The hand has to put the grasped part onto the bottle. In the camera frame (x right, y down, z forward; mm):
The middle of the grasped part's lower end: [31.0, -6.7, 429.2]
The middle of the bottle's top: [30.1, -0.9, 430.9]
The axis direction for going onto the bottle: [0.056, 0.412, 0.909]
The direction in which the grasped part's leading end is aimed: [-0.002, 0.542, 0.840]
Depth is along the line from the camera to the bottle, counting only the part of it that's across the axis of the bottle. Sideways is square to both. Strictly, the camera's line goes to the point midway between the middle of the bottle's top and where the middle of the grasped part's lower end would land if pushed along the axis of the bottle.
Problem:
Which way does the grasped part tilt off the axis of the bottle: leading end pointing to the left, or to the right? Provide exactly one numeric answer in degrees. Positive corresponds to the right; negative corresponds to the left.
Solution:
-2.9
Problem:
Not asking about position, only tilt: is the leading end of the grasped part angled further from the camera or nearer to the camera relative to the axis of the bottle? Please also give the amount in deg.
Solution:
8.6 degrees nearer
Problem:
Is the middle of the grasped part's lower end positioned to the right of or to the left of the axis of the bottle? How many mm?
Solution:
0.9 mm right
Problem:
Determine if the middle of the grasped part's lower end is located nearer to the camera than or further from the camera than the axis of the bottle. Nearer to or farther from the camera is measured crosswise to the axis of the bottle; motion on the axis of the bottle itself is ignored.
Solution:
Further
